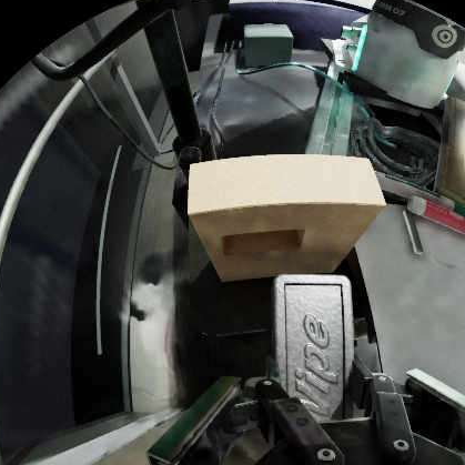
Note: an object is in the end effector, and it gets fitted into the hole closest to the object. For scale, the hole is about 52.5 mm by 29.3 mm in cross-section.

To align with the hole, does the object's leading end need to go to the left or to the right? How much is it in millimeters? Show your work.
Leading end at (308, 278), hole at (262, 242)
Gap along the axis ≈ 21.3 mm
Pushed straight in, it lands at (304, 249)
Its miss has a component of 40.7 px to the right
Scale that way ≈ 1.5 px/mm
Offset = 40.7 / 1.5 = 27.1 mm
So: left, 27.1 mm
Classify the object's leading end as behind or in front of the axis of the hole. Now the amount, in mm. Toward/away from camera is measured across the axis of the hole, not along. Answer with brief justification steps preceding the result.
Leading end at (308, 278), hole at (262, 242)
Gap along the axis ≈ 21.3 mm
Pushed straight in, it lands at (304, 249)
Its miss has a component of 12.7 px away from the viewer
Scale that way ≈ 0.62 px/mm
Offset = 12.7 / 0.62 = 20.5 mm
So: behind, 20.5 mm
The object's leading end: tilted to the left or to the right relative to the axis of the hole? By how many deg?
right, 5 deg
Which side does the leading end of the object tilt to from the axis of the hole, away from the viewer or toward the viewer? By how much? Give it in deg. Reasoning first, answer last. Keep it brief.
If it were straight, the object would be seen about 73° from end-on
It's seen about 74° from end-on
Its tail end leans 74 - 73 = 1° away from the viewer, so its leading end points toward the viewer
So: toward, 1 deg
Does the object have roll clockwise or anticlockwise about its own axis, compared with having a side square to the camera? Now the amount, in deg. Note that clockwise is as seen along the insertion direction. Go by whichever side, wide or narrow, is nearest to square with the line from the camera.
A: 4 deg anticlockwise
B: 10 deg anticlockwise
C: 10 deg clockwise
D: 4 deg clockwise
C
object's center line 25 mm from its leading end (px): (310, 314)
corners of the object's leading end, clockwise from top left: (276, 271), (346, 273), (335, 283), (275, 283)
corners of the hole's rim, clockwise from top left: (217, 236), (306, 229), (299, 249), (224, 256)
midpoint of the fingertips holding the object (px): (310, 365)
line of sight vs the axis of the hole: 64 deg
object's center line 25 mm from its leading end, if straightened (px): (313, 313)
